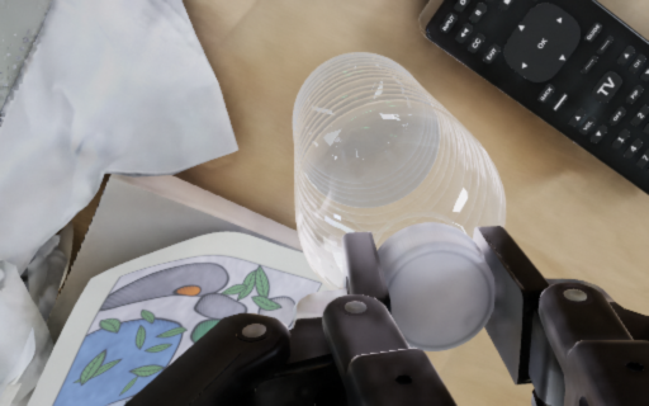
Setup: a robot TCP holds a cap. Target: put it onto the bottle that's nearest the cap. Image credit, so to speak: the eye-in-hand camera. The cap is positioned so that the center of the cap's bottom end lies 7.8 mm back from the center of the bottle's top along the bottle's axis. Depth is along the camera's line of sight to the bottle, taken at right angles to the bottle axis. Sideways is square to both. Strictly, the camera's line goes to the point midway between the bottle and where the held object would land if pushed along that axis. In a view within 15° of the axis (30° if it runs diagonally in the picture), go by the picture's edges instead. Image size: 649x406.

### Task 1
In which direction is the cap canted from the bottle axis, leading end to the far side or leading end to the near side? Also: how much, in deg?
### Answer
Far side, 1°
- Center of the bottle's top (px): (421, 265)
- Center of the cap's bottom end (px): (426, 278)
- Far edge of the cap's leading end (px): (447, 326)
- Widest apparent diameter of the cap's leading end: 120 px
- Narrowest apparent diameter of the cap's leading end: 108 px
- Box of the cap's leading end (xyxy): [368, 222, 485, 331]
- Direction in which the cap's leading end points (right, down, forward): [-0.05, -0.31, 0.95]
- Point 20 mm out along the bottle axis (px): (437, 302)
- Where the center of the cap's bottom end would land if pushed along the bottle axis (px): (421, 264)
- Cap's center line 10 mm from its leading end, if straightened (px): (435, 297)
